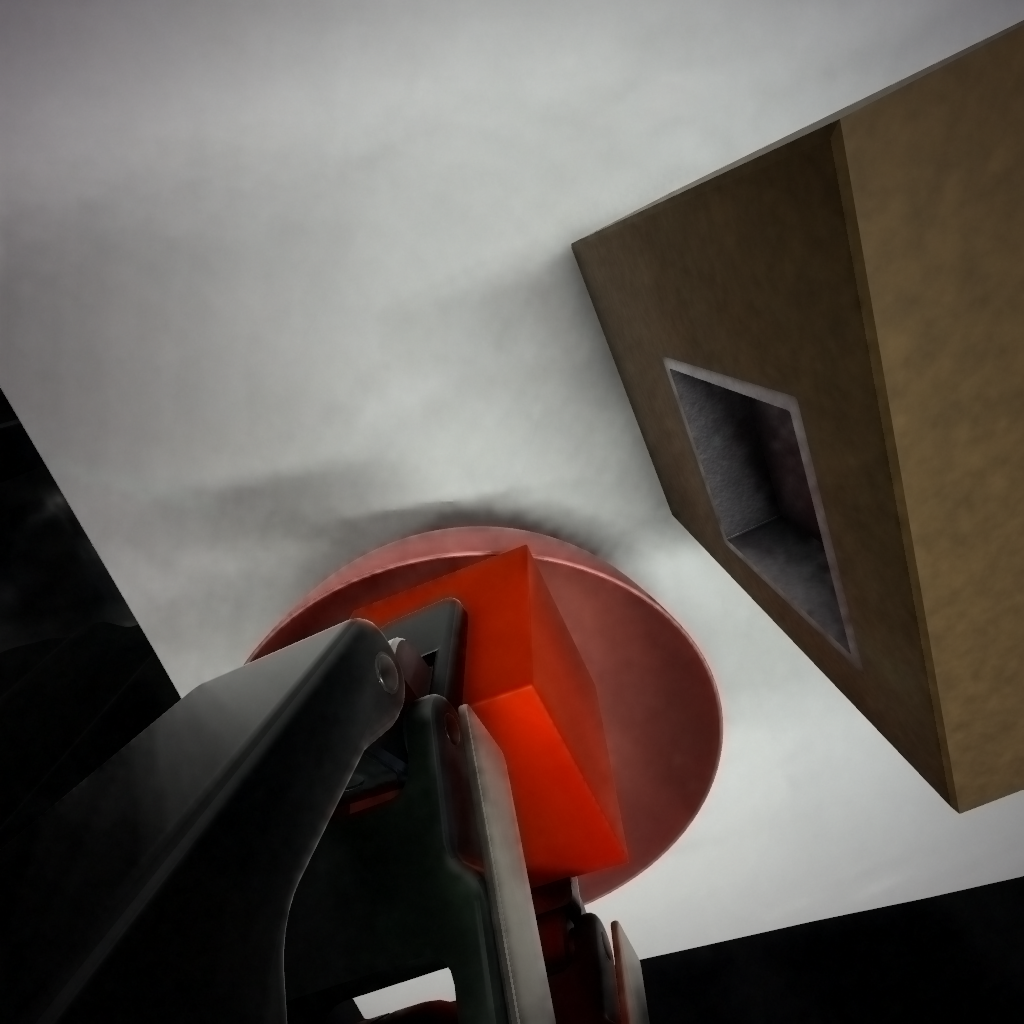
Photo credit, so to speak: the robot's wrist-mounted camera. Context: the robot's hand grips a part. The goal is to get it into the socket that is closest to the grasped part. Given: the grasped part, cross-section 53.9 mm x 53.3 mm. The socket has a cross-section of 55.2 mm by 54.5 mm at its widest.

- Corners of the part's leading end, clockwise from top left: (526, 543), (596, 686), (630, 863), (532, 685)
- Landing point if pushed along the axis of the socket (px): (793, 590)
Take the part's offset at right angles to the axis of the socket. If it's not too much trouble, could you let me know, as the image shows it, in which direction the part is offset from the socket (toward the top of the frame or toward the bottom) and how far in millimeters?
Toward the bottom of the frame, 24 mm
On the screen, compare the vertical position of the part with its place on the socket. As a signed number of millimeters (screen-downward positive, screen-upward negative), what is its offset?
+24 mm
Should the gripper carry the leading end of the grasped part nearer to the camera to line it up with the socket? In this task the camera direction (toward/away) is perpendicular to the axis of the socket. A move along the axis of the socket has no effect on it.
Yes
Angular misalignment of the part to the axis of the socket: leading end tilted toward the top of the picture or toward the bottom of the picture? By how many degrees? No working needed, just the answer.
Down, 4°
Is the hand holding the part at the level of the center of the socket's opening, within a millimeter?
No
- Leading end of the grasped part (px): (572, 685)
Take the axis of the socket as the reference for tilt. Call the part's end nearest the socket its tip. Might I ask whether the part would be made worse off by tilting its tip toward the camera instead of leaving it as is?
Yes
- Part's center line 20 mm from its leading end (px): (497, 710)
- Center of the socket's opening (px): (749, 494)
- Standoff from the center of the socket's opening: 56 mm
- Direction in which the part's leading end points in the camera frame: [0.91, -0.37, -0.17]
